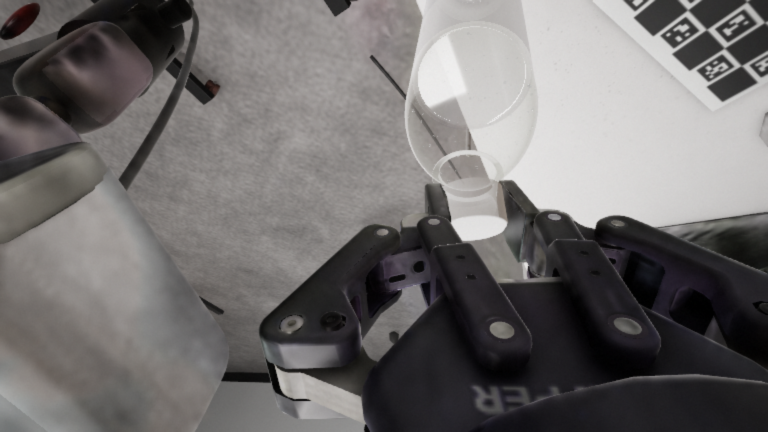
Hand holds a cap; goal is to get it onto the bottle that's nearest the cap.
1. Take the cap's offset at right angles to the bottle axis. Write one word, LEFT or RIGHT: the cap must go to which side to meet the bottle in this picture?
LEFT

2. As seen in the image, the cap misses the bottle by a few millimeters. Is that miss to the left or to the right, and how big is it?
To the right, 0.9 mm

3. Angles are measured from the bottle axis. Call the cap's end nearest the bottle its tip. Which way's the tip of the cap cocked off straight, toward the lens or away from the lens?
Toward

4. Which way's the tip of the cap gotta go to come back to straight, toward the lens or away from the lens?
Away

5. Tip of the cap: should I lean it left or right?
Right.

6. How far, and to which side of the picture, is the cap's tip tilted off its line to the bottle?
7° to the left
